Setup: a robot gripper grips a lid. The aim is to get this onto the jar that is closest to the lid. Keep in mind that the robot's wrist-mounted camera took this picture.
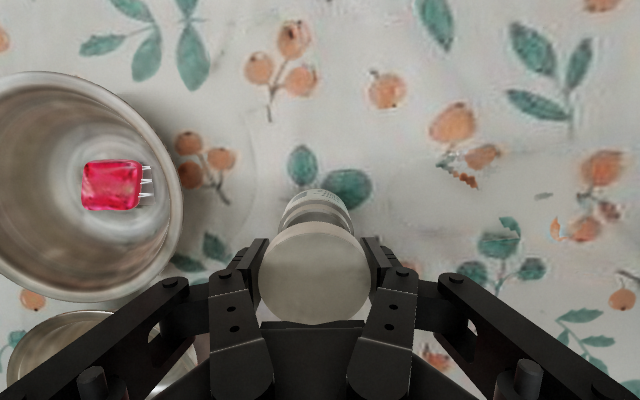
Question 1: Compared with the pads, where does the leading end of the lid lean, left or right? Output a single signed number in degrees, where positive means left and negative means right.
0
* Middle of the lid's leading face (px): x=314, y=269
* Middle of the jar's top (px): x=315, y=243
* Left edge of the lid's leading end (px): x=262, y=268
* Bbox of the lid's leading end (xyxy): [262, 221, 367, 312]
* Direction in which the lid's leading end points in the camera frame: [-0.01, -0.31, 0.95]
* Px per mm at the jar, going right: 1.7
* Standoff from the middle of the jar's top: 28 mm
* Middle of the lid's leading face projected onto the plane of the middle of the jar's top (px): x=315, y=246
